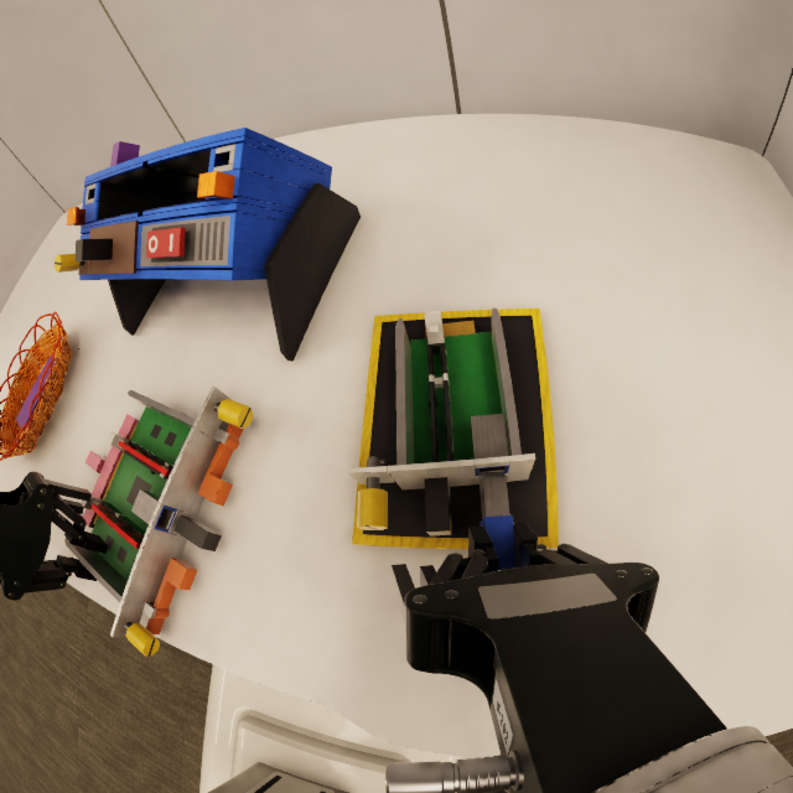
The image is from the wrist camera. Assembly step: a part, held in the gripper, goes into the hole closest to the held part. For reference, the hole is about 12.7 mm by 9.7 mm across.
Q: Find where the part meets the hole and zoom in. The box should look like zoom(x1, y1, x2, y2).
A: zoom(440, 420, 570, 550)
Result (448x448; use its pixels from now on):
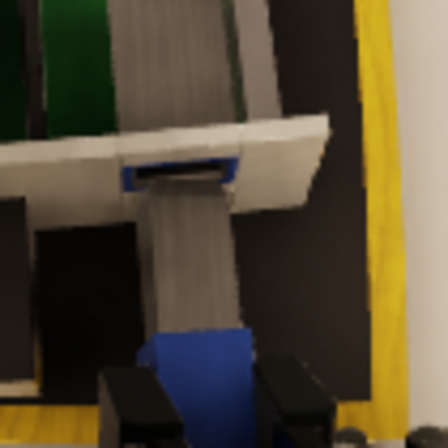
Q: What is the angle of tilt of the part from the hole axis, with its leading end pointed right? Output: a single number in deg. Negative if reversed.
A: 0
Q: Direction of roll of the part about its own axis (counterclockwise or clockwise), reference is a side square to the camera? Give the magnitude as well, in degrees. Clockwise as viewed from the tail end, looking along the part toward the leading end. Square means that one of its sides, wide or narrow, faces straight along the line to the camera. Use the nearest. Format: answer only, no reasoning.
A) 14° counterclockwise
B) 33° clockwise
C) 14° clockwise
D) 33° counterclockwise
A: C
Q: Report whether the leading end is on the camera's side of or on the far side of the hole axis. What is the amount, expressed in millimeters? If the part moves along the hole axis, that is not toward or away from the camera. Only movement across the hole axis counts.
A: Can't tell exactly from this view: somewhere between 2.0 mm to the camera's side and 8.0 mm to the far side. A closer look or another angle would help.
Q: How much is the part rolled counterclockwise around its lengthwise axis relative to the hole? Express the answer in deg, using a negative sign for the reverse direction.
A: -12
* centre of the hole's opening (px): (179, 175)
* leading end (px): (179, 186)
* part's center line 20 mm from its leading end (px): (191, 318)
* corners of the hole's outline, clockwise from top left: (133, 169), (227, 160), (224, 180), (134, 189)
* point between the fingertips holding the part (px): (196, 416)
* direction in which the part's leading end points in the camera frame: [-0.01, -0.87, 0.49]
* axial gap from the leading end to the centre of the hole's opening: 1.2 mm
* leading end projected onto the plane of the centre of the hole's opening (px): (178, 178)
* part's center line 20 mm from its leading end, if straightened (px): (190, 319)
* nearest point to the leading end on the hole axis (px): (180, 182)
